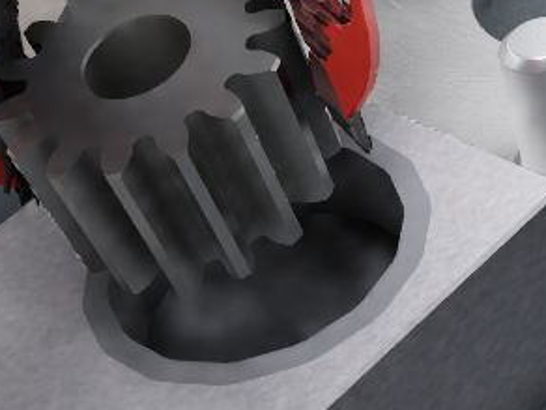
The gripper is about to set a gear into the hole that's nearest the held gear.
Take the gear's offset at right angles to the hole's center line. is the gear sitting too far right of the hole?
no
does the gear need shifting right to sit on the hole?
yes
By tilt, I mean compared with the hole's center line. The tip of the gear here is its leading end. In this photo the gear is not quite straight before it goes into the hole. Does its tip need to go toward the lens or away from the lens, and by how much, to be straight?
Toward the lens, 7°
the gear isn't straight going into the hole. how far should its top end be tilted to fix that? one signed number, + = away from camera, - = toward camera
+7°
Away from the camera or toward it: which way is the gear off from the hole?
away
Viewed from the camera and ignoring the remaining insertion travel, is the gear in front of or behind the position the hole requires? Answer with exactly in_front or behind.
behind
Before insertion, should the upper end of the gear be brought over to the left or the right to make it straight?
right
